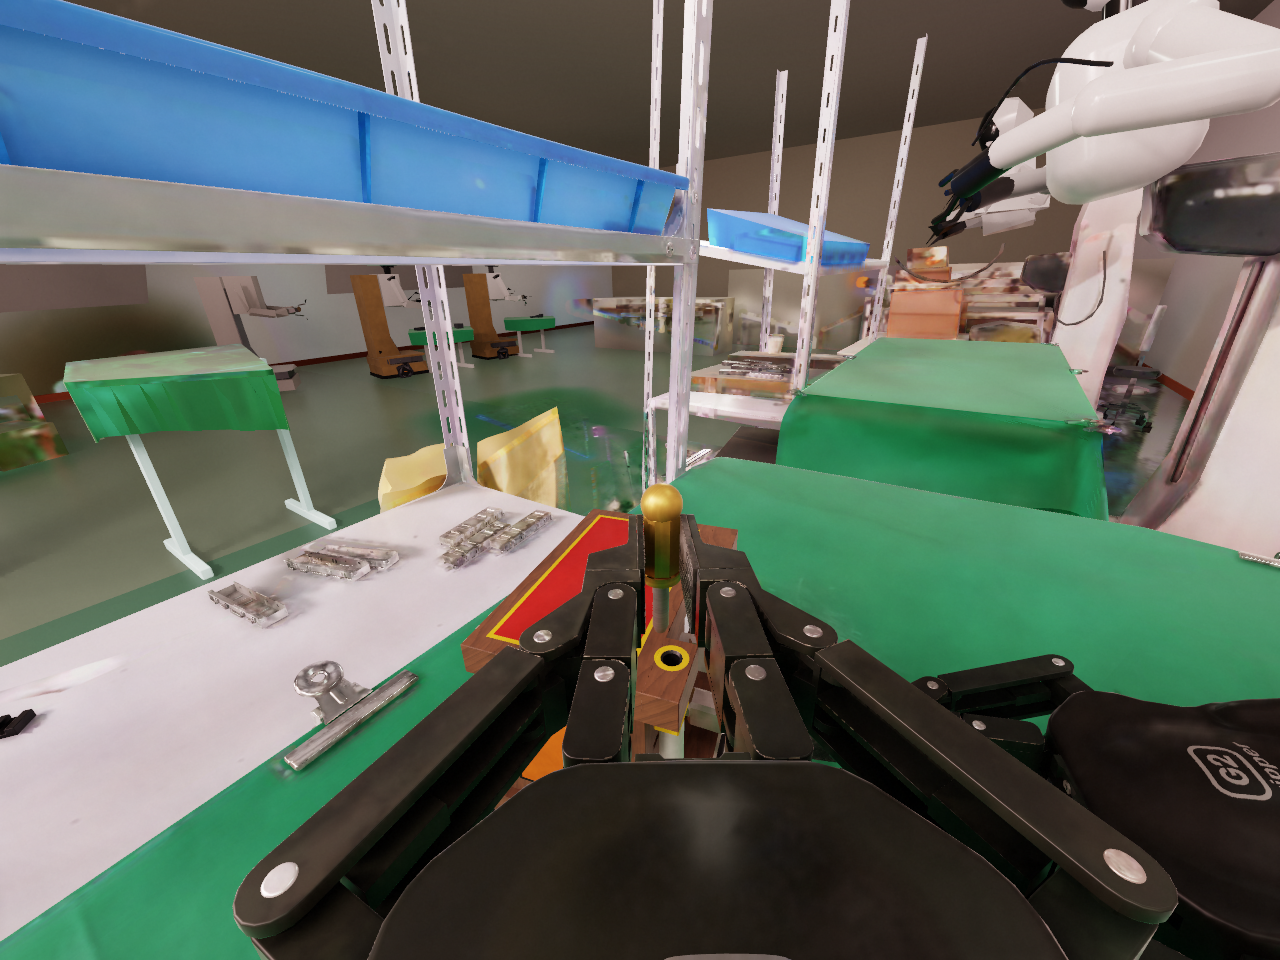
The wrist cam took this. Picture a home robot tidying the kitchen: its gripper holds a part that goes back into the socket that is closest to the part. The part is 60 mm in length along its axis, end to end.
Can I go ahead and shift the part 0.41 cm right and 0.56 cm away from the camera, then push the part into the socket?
No. That move goes the wrong way. Shift the part 0.41 cm right and 0.56 cm toward the camera. Then push it straight in.
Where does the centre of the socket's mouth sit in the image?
[671, 657]
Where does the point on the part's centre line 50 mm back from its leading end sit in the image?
[661, 512]
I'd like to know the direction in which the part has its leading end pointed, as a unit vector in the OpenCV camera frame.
[0.01, 0.91, 0.42]
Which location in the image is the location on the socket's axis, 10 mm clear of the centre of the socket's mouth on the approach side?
[671, 636]
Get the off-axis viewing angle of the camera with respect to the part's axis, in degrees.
48°
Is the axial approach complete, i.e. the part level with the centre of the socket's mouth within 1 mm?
no
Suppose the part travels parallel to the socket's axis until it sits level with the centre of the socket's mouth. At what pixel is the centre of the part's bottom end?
[660, 646]
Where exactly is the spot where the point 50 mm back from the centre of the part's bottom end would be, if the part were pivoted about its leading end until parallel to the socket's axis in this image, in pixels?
[660, 510]
